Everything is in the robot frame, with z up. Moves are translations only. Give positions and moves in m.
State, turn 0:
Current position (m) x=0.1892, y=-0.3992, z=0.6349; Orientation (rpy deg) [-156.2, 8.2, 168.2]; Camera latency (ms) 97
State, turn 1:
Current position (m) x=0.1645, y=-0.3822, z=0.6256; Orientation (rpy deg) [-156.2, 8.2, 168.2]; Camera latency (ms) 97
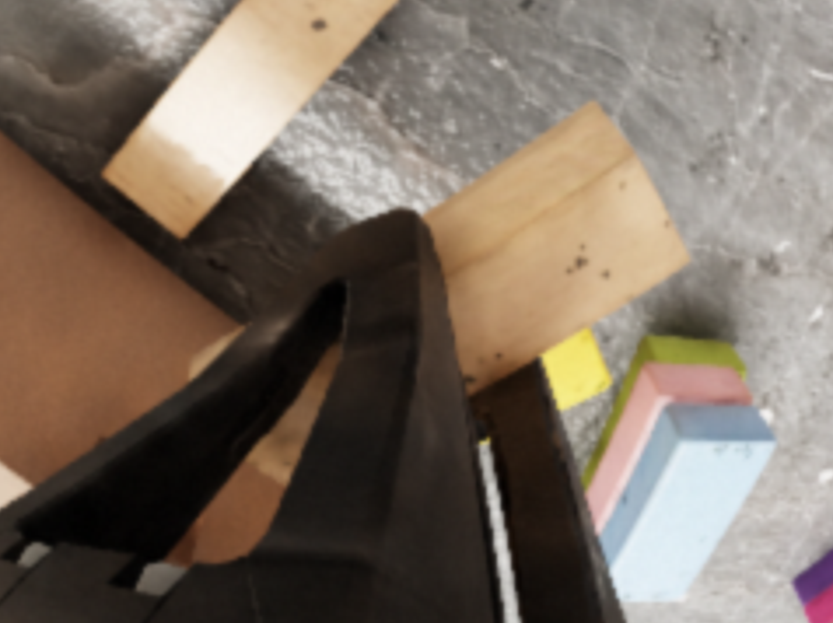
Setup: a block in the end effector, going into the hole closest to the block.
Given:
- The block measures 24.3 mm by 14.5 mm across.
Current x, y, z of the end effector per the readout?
x=0.1645, y=-0.3822, z=0.6256
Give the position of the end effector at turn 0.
x=0.1892, y=-0.3992, z=0.6349
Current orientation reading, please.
[-156.2, 8.2, 168.2]
